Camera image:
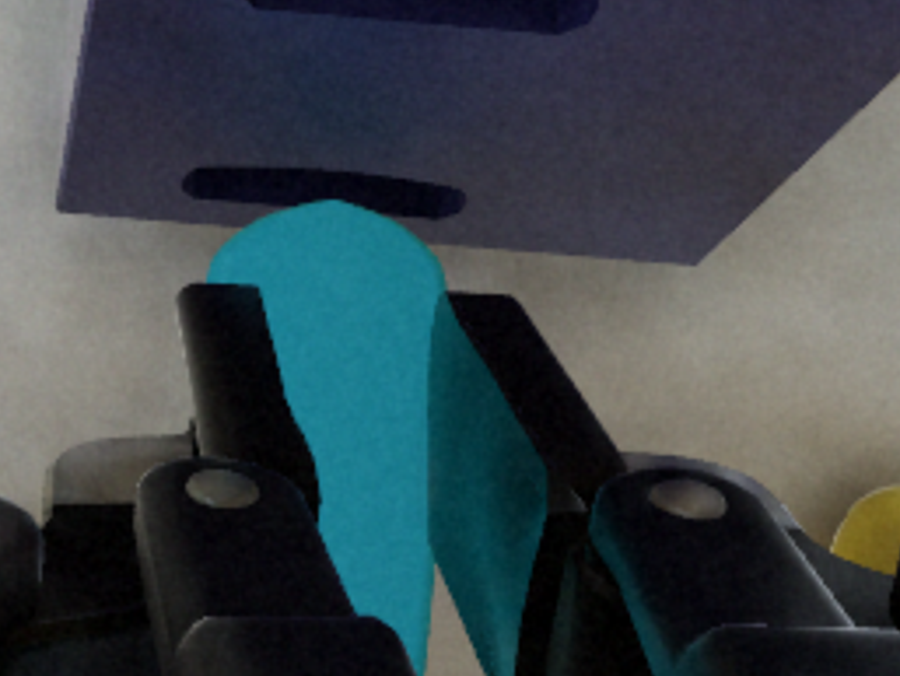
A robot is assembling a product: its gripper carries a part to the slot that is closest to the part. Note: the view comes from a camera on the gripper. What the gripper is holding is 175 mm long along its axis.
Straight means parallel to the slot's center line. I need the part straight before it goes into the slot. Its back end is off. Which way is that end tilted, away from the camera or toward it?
Away from the camera.
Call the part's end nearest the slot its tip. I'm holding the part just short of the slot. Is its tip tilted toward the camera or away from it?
Toward the camera.
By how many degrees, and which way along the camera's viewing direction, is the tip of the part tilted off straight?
13° toward the camera
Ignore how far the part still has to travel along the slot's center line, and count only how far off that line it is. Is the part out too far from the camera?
No
